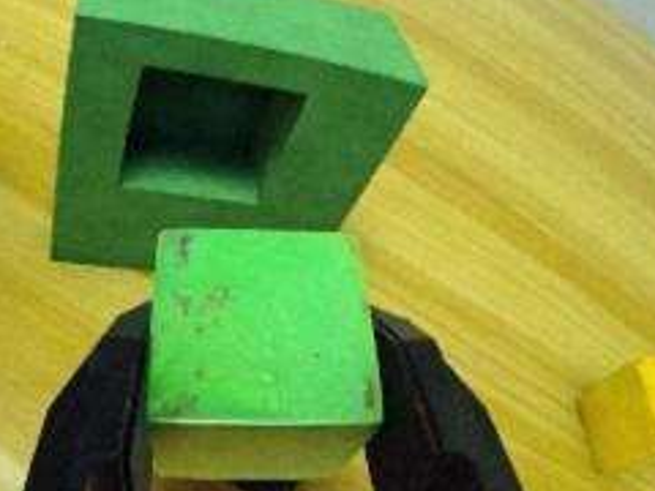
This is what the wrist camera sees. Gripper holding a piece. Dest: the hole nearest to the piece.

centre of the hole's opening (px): [207, 142]
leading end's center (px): [251, 282]
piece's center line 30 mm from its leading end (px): [254, 411]
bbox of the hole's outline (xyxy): [115, 64, 309, 204]
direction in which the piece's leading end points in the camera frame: [0.01, -0.80, 0.60]
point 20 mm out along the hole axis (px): [212, 195]
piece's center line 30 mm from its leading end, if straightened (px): [267, 409]
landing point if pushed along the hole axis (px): [232, 137]
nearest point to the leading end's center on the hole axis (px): [220, 288]
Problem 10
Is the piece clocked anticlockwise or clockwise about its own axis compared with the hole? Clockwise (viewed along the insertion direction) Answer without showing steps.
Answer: anticlockwise
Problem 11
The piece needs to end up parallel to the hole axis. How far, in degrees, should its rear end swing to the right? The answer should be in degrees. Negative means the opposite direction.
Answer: 4.6
